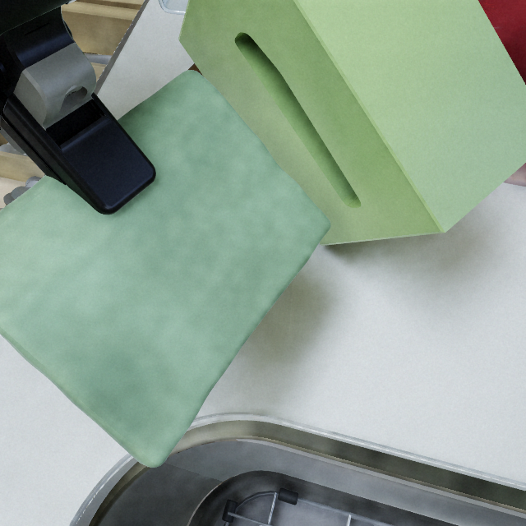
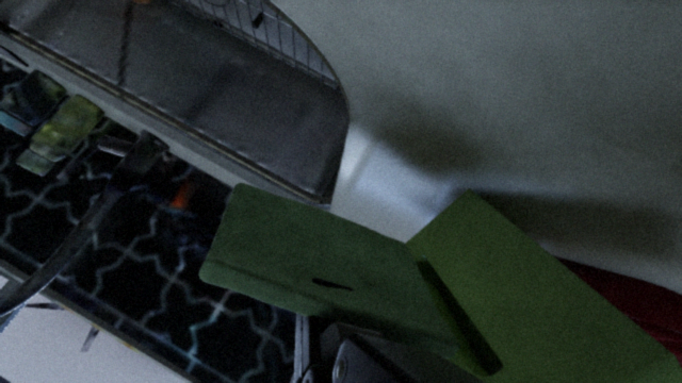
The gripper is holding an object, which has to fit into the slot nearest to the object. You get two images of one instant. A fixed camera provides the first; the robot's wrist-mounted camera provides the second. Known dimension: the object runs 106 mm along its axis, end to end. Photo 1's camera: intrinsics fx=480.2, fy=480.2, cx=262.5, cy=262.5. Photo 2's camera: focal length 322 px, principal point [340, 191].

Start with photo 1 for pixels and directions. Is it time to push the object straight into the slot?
Not yet. Swing the object's tail end 8° toward the top of the picture and 20° away from the viewer, pivoting on its leading end. Then guide it straight in.
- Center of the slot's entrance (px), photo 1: [300, 122]
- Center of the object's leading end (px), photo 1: [261, 148]
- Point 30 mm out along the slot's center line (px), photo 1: [238, 166]
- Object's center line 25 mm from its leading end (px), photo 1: [223, 189]
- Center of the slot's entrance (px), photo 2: [443, 307]
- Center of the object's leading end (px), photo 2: [425, 293]
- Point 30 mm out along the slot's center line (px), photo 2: [411, 284]
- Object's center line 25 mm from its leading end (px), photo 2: [382, 279]
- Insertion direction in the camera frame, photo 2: [0.67, 0.56, 0.49]
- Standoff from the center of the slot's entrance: 18.6 mm
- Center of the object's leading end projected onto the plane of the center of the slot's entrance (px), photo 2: [443, 307]
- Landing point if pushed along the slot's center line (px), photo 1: [299, 121]
